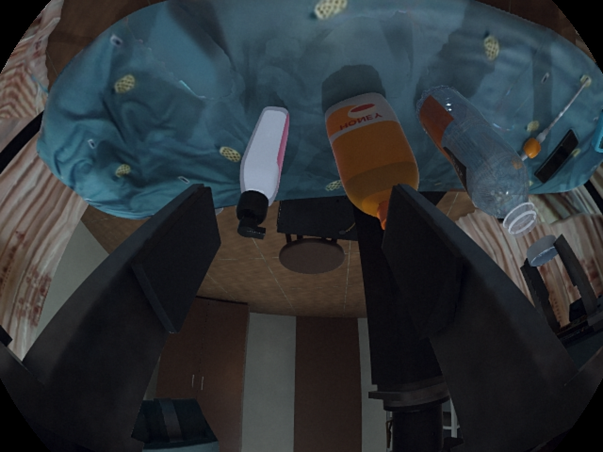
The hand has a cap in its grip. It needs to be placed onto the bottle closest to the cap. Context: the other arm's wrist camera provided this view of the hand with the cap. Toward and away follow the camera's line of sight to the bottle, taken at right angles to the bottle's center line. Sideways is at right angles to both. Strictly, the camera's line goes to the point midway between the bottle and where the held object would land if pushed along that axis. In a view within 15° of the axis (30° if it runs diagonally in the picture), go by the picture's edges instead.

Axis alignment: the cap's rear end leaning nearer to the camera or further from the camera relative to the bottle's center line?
nearer
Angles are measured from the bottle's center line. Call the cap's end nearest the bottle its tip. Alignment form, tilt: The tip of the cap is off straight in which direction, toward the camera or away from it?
The tip is off straight by 5° away from the camera.
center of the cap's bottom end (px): (540,245)
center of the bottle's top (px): (525,228)
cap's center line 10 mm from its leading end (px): (544,255)
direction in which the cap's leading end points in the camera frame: [0.10, -0.79, 0.60]
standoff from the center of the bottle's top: 23 mm
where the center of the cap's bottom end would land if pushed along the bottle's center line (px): (530,224)
